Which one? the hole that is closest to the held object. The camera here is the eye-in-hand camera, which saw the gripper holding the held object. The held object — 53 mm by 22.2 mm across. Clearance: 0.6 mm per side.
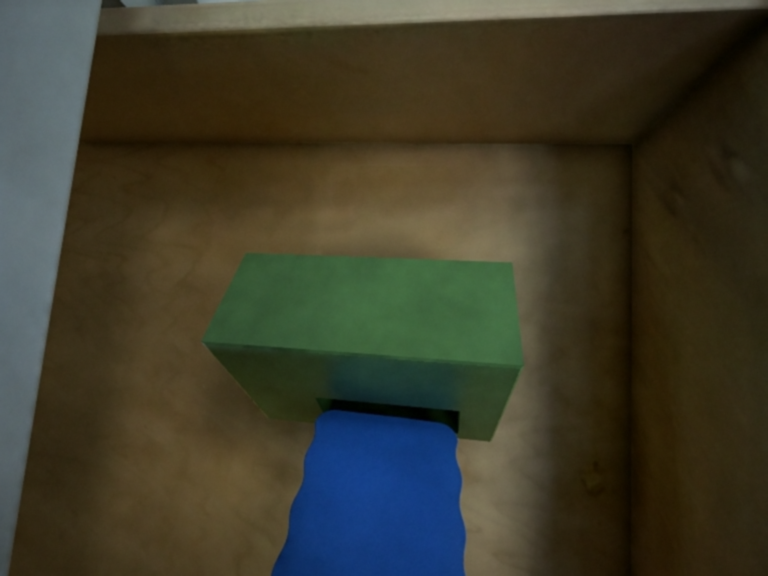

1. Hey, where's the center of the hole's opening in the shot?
(388, 416)
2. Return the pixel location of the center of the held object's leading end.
(386, 432)
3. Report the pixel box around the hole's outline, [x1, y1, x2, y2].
[314, 397, 462, 433]
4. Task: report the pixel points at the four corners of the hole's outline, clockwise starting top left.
(314, 397), (462, 411), (458, 433), (327, 420)
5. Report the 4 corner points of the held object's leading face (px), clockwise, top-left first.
(327, 406), (451, 423), (441, 457), (327, 441)
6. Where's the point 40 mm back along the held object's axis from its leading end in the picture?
(374, 547)
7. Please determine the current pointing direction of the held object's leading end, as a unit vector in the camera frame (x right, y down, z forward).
[0.10, -0.55, 0.83]
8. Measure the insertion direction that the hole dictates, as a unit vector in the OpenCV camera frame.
[0.13, -0.77, 0.62]
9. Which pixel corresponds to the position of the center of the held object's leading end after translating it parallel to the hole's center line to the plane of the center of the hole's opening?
(388, 421)
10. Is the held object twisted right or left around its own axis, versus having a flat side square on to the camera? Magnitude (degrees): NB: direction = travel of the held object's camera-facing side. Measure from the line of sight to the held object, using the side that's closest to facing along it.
right, 0.7°
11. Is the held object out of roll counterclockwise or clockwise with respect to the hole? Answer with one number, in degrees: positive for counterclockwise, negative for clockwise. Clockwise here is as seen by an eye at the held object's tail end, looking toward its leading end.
-7.1
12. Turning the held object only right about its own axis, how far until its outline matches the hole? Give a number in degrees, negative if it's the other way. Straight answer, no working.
-7.1
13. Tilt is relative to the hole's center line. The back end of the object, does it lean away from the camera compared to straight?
No
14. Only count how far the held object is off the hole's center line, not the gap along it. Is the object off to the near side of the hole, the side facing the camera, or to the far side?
far
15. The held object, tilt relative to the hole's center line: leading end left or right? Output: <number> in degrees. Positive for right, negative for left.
-0.7
